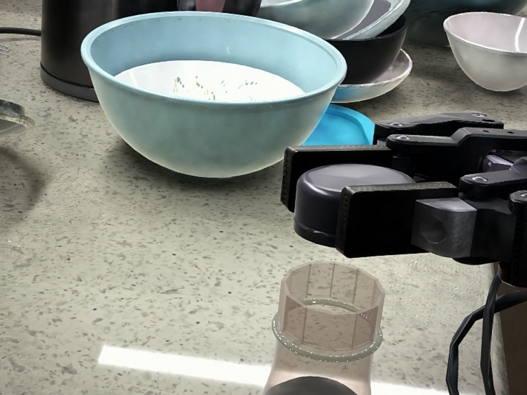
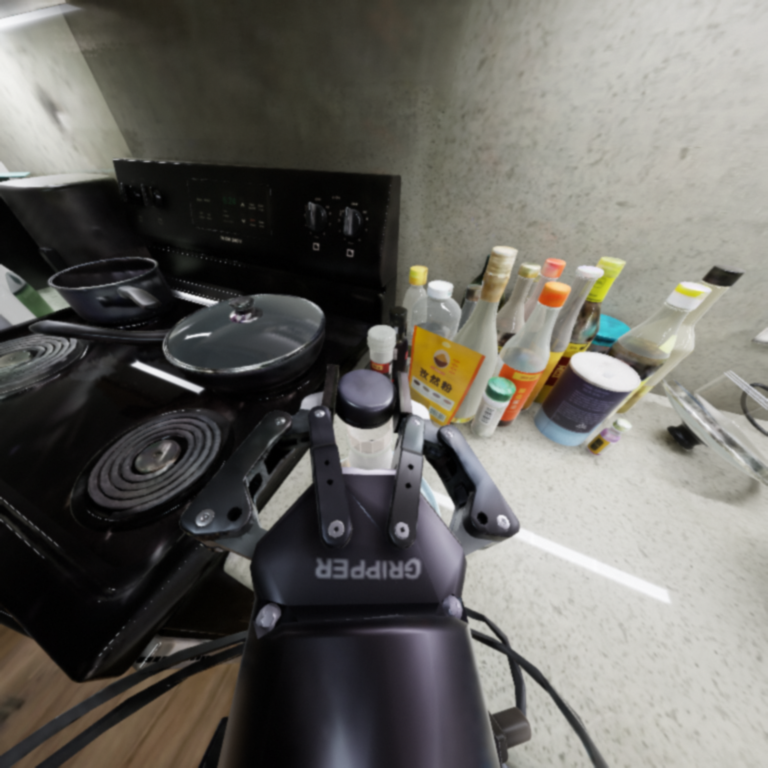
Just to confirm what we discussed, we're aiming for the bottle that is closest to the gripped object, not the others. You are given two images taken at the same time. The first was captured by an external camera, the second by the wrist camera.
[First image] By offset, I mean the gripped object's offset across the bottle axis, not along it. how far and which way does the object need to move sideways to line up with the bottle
5 mm left

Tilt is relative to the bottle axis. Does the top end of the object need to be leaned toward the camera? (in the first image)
Yes

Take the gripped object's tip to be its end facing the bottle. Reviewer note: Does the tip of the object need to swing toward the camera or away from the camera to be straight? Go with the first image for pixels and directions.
The tip needs to swing 8° away from the camera.

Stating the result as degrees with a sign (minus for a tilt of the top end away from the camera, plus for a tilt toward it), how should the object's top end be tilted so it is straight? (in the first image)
+8°

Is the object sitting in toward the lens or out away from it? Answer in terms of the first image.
in

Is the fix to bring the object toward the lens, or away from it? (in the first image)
Away from the lens, 1 mm.

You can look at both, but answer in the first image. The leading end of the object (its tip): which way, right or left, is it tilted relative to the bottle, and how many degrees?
Right, 5°

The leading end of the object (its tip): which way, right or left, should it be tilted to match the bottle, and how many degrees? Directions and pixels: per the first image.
Left, 5°

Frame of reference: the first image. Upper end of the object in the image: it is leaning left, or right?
left
